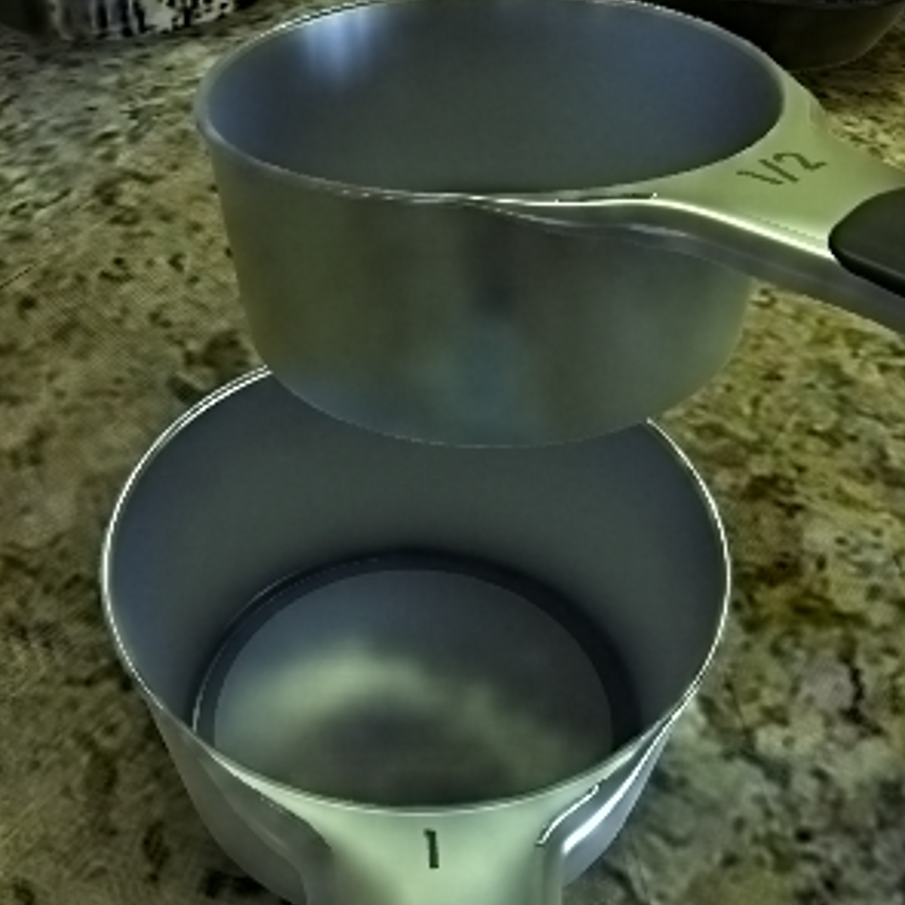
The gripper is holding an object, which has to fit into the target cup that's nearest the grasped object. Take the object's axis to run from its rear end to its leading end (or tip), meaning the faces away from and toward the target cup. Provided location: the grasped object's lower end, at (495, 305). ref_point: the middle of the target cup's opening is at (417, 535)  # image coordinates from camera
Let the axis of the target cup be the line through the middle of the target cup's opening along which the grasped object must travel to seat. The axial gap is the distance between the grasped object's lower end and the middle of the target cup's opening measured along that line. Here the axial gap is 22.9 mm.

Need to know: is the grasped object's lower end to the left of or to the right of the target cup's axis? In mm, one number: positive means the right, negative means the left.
8.9

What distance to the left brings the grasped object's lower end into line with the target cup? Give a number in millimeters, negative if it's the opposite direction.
8.9

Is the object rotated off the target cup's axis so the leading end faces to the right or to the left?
Right

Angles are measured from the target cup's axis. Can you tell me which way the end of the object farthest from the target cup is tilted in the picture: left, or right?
Left

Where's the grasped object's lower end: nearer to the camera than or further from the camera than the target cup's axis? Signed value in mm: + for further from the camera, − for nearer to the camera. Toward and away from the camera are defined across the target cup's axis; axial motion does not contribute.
22.1

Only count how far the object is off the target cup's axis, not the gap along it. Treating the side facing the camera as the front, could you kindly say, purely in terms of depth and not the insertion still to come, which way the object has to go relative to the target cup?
Toward the front

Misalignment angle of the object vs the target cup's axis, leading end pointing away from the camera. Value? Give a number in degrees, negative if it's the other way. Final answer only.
-5

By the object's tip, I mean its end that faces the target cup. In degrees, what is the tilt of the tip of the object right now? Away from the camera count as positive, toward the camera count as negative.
-5°
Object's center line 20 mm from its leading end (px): (494, 173)
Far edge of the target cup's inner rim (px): (432, 342)
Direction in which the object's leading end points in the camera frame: [0.02, 0.68, 0.73]
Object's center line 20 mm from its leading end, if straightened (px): (505, 180)
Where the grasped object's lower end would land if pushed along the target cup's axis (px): (485, 429)
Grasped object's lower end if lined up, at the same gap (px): (420, 408)
